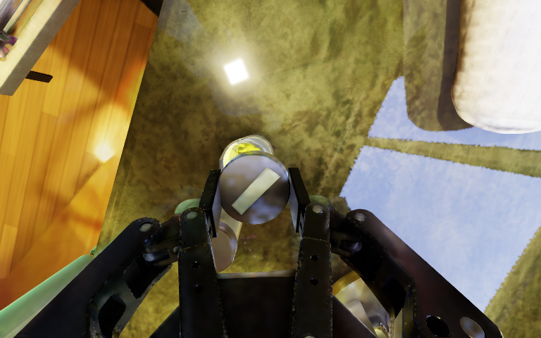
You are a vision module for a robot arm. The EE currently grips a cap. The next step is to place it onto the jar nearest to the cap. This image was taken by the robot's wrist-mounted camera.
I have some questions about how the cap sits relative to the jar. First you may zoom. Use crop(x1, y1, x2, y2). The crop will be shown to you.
crop(210, 90, 350, 230)
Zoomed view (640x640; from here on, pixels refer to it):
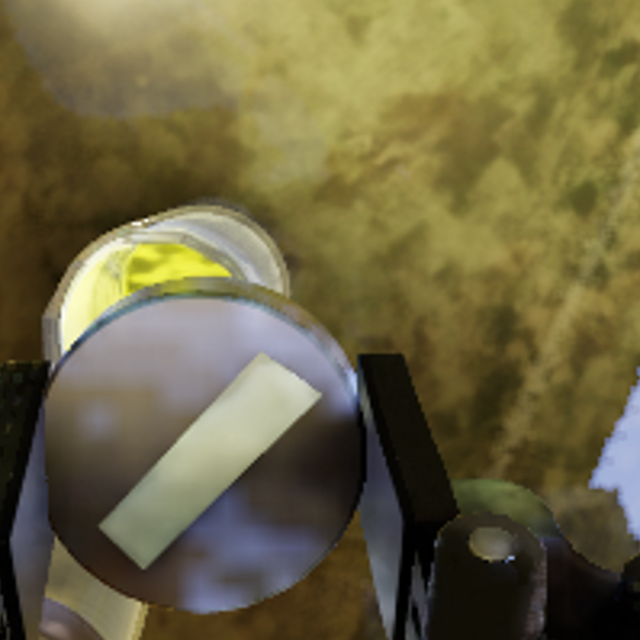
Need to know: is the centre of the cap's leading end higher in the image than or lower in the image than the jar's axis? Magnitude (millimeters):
Lower, 7.1 mm
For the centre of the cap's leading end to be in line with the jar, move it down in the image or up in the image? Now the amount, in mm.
Up, 7.1 mm
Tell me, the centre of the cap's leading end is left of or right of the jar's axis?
Right
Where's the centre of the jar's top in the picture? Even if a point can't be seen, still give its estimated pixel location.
[154, 346]
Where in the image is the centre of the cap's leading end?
[207, 431]
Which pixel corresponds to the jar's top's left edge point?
[40, 346]
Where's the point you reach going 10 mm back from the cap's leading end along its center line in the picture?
[204, 451]
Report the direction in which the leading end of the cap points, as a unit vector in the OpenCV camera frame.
[-0.03, -0.20, 0.98]
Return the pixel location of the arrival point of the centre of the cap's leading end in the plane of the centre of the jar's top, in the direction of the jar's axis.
[219, 386]
